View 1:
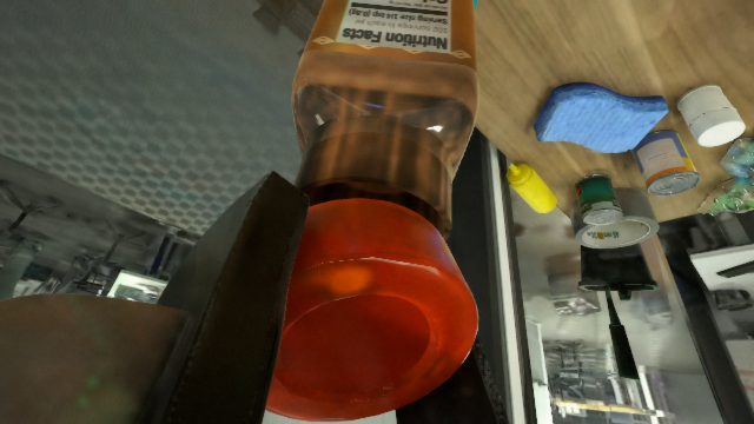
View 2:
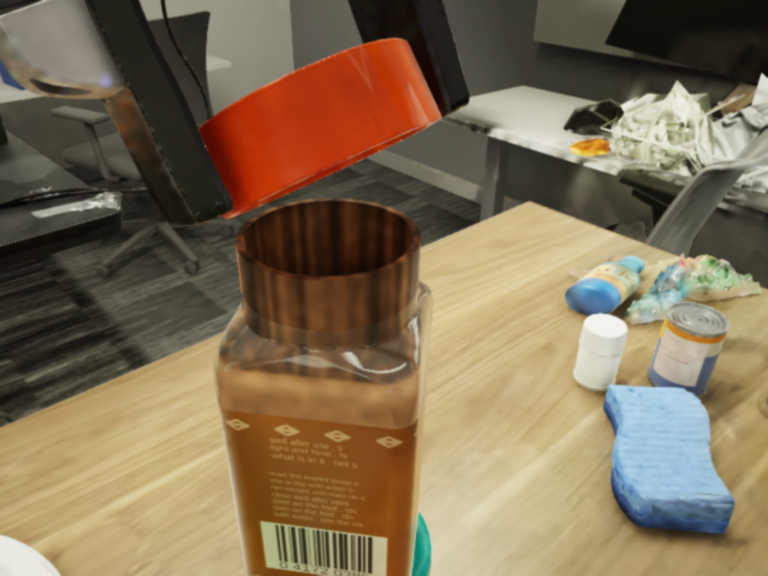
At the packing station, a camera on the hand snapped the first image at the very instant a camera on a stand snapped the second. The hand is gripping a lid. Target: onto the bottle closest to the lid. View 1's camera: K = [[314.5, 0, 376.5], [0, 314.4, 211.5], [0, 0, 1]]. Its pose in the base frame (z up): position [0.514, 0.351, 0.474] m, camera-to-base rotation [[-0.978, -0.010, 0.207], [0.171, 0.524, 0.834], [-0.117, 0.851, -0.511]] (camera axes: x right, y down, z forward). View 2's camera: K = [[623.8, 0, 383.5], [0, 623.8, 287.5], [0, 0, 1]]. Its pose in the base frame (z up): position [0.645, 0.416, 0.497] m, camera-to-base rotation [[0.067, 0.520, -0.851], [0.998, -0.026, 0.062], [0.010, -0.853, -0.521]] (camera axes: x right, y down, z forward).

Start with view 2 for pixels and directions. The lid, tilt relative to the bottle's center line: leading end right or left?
right

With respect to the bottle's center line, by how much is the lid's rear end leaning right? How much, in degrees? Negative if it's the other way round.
-23

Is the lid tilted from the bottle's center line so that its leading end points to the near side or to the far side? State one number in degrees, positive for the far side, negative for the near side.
-23

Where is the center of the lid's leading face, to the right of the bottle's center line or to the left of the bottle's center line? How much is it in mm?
right, 1.5 mm

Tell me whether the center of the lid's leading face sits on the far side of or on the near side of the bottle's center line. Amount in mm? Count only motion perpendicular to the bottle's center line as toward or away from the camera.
near side, 2.0 mm

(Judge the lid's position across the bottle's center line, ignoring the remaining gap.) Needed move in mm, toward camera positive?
-2.0 mm
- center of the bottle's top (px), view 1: (367, 226)
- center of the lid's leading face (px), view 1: (350, 290)
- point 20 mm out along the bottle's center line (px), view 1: (354, 315)
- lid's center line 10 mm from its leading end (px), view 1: (356, 330)
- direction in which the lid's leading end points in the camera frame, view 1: [-0.17, -0.51, 0.84]
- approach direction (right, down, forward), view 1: [0.12, -0.85, 0.51]
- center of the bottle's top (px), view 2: (328, 234)
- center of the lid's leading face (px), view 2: (333, 169)
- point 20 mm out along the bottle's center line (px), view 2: (324, 138)
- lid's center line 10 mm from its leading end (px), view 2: (310, 119)
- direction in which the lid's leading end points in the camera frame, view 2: [0.42, 0.89, 0.17]
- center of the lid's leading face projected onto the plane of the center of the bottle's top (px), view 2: (335, 238)
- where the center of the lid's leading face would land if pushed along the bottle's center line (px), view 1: (360, 229)
